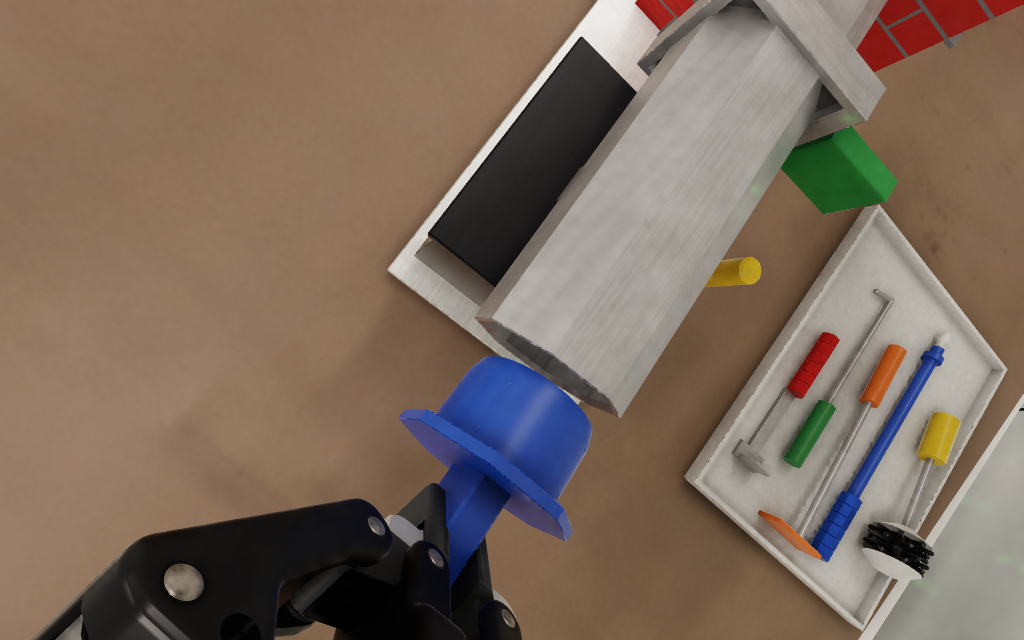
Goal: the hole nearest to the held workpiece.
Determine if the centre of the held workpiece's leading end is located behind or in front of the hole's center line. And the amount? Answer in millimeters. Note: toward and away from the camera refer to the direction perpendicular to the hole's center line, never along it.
Unclear from this view: somewhere between 6 mm in front and 6 mm behind. I'd look again from closer, or from another side.

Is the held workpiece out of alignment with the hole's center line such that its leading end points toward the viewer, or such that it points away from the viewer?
away

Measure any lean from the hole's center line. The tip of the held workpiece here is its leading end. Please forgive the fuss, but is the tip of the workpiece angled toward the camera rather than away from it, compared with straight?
No

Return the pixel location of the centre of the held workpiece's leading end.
x=535, y=397

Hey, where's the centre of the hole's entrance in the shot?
x=545, y=366

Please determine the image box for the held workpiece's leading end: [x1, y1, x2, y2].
[481, 354, 593, 438]

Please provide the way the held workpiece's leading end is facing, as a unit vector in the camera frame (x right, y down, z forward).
[0.56, -0.73, 0.40]

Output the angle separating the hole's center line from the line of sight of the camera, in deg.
83

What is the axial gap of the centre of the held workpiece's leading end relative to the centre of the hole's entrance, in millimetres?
11

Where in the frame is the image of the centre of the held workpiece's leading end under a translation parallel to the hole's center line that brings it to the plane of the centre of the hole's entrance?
x=552, y=371

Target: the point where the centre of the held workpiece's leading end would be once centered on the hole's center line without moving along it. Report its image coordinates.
x=527, y=392

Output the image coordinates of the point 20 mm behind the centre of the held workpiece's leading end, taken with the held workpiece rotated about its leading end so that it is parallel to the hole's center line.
x=502, y=446
